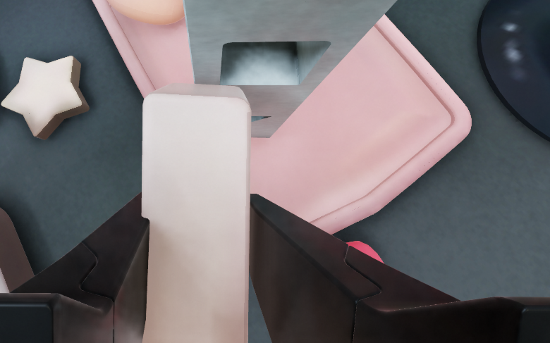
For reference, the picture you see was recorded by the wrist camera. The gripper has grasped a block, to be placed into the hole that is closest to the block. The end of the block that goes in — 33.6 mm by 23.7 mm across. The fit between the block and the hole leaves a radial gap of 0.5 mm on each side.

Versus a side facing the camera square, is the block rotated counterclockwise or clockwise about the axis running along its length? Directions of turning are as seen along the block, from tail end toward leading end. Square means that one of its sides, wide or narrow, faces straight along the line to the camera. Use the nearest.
counterclockwise
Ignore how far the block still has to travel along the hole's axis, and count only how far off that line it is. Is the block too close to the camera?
Yes.
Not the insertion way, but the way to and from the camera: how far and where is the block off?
7.3 mm too close to the camera
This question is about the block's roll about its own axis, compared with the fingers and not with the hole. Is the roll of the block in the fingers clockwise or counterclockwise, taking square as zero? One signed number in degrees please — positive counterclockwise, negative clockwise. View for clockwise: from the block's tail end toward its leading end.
9.9
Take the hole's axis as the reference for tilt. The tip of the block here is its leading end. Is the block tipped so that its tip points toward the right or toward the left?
Its tip points toward the right.
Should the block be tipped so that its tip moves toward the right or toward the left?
Its tip should move toward the left.
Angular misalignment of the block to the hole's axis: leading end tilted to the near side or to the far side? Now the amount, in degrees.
21.5 deg to the near side
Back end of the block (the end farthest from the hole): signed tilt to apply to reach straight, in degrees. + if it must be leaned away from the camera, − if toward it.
-21.5°
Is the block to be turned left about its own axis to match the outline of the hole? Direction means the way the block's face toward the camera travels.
no
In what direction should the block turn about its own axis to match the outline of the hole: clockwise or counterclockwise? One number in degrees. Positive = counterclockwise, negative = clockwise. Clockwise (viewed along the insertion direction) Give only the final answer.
-2.1
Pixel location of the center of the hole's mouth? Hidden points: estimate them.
(266, 66)
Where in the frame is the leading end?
(200, 87)
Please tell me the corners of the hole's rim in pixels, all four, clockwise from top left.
(222, 41), (333, 40), (299, 85), (219, 85)
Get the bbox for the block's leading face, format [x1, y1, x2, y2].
[142, 81, 248, 96]
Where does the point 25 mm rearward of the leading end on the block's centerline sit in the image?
(197, 185)
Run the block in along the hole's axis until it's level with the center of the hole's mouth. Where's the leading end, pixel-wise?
(200, 58)
